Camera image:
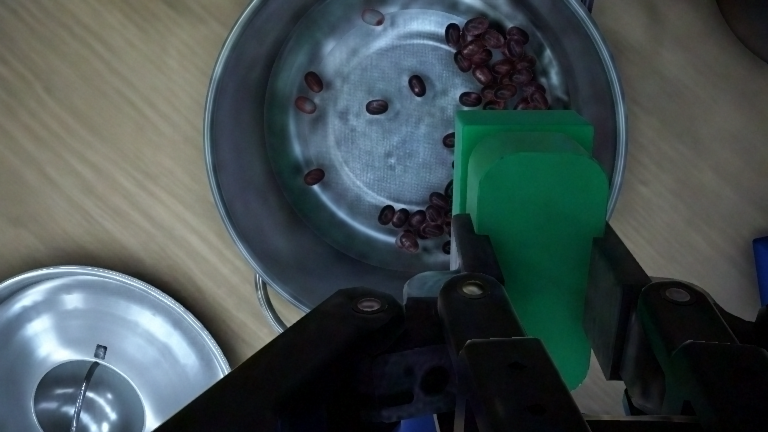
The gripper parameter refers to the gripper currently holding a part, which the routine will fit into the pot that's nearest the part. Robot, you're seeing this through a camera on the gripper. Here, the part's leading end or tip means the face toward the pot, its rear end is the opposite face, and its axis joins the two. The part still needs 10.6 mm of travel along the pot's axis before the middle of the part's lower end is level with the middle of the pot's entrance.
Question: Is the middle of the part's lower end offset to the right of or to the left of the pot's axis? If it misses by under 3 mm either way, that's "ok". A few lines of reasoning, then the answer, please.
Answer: Leading end at (508, 223), pot at (411, 149)
Gap along the axis ≈ 10.6 mm
Pushed straight in, it lands at (504, 214)
Its miss has a component of 95.0 px to the right
Scale that way ≈ 3.49 px/mm
Offset = 95.0 / 3.49 = 27.2 mm
So: right
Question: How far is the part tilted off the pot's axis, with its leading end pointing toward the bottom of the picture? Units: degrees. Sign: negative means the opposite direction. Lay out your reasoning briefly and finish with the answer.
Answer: Leading end at (508, 223)
30 mm back along its center line: (529, 267)
If it were straight, that would be at (522, 256)
The difference has a component of 11.0 px toward the bottom of the picture
At about 4.07 px/mm, that's 11.0 / 4.07 = 2.7 mm
Its rear end leans asin(2.7 / 30) = 5° that way, so its leading end points toward the top of the picture
So: -5
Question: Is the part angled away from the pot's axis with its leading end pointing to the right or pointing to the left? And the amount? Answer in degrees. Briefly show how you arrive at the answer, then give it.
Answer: Leading end at (508, 223)
30 mm back along its center line: (529, 267)
If it were straight, that would be at (522, 256)
The difference has a component of 7.0 px to the right
At about 4.31 px/mm, that's 7.0 / 4.31 = 1.6 mm
Its rear end leans asin(1.6 / 30) = 3° that way, so its leading end points to the left
So: left, 3°
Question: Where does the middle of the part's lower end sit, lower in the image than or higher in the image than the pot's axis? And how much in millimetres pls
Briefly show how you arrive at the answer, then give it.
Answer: Leading end at (508, 223), pot at (411, 149)
Gap along the axis ≈ 10.6 mm
Pushed straight in, it lands at (504, 214)
Its miss has a component of 63.3 px toward the bottom of the picture
Scale that way ≈ 3.41 px/mm
Offset = 63.3 / 3.41 = 18.6 mm
So: lower, 18.6 mm
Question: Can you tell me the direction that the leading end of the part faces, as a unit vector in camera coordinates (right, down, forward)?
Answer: [0.01, -0.33, 0.94]
